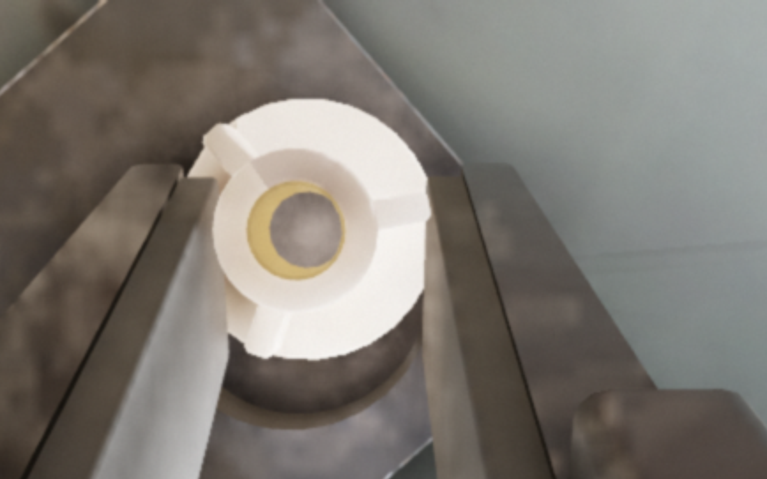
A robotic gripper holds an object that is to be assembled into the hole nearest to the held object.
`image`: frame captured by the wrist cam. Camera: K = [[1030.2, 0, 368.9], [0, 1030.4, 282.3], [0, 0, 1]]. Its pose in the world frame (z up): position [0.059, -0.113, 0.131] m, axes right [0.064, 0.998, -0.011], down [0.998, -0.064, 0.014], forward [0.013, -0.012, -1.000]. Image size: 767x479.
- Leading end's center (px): (308, 229)
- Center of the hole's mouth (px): (291, 287)
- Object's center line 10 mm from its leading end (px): (302, 230)
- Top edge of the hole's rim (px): (290, 144)
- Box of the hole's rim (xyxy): [150, 145, 432, 429]
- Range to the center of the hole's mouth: 10.0 cm
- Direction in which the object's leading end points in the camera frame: [0.00, -0.06, 1.00]

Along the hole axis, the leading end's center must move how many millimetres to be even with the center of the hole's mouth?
Hard to tell when looking along the axis: about 0 to 8 mm. A look from the side would settle it.
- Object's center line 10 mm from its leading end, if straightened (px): (300, 225)
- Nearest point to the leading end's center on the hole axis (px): (287, 288)
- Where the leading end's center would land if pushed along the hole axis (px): (311, 231)

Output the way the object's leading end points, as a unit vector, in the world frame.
[-0.04, -0.01, -1.00]

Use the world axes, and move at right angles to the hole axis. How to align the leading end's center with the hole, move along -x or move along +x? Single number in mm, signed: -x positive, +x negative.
-5

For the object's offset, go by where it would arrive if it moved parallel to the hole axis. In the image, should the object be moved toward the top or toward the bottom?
Bottom

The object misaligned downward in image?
No

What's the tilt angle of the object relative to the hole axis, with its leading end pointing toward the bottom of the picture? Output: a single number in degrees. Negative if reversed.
-2.4

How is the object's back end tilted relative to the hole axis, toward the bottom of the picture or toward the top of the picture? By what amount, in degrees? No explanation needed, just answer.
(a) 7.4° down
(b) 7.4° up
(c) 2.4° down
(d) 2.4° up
c

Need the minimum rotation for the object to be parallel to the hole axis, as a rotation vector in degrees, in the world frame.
[1, -2, 0]

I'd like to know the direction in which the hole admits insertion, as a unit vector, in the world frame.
[0.00, 0.00, -1.00]

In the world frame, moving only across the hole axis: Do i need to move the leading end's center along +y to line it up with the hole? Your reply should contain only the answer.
No

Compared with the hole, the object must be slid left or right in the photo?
Left
